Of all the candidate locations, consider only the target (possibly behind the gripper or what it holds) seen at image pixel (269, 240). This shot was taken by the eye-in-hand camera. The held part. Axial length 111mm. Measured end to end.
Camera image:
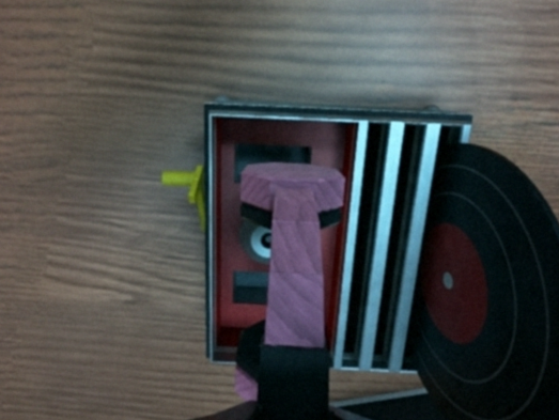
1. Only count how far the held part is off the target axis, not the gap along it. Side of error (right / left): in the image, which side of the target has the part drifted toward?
Right
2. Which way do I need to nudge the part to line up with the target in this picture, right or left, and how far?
Left, 10 mm
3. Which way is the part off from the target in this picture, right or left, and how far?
Right, 10 mm
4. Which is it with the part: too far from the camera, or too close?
Too far from the camera, 2 mm.
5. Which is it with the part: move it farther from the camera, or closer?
Move it closer to the camera, 2 mm.
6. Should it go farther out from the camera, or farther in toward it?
Farther in toward the camera, 2 mm.
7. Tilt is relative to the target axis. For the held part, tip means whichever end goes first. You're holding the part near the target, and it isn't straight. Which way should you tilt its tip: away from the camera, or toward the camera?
toward
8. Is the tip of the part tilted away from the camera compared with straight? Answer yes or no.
yes
